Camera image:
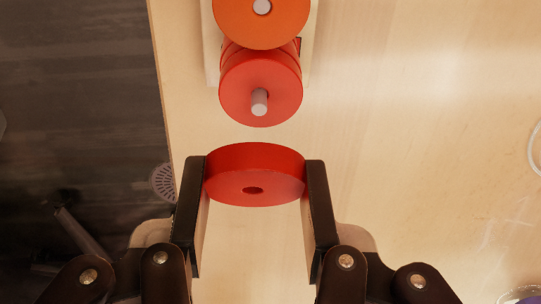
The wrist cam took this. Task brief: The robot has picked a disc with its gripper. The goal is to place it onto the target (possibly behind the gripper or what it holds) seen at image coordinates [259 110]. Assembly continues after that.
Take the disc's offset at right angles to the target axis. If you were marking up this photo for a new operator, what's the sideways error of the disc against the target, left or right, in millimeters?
Left, 1.8 mm
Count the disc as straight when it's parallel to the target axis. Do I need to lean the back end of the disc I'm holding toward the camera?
Yes.
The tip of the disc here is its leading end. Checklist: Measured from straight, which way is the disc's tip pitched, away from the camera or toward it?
The tip is pitched 22° toward the camera.
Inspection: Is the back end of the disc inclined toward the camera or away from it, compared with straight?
The back end is inclined 22° away from the camera.
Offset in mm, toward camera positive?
2.0 mm
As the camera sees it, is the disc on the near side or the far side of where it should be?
the near side
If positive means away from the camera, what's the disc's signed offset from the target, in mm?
-2.0 mm
